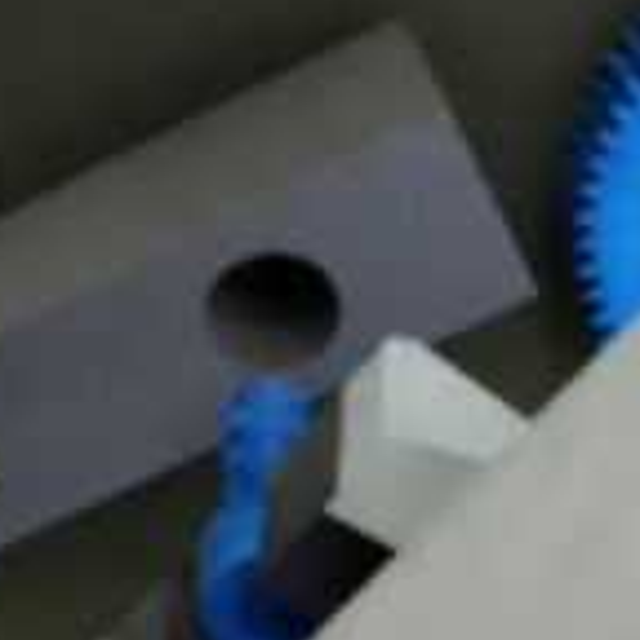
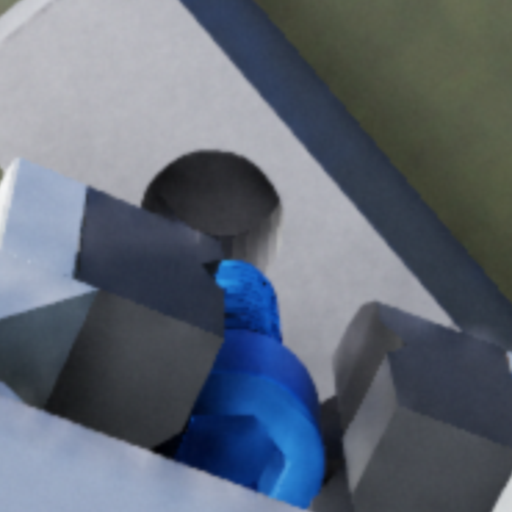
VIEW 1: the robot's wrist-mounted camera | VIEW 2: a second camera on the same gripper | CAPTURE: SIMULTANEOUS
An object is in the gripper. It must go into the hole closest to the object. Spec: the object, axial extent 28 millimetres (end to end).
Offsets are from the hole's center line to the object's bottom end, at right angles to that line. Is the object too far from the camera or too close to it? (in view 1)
Too far from the camera, by 1.6 mm.

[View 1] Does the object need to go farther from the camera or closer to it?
Closer to the camera, by 1.6 mm.

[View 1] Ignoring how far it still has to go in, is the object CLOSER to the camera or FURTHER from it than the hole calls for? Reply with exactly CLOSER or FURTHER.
FURTHER

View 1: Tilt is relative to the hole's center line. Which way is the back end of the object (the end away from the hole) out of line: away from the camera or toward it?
Away from the camera

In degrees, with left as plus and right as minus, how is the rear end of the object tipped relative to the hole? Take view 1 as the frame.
+2°

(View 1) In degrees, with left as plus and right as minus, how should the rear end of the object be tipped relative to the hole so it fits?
-2°

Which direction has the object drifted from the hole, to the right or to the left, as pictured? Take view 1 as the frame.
It has drifted to the left.

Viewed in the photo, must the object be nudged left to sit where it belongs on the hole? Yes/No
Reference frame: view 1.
No

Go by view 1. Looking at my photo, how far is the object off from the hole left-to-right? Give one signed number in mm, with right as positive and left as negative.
-1.7 mm
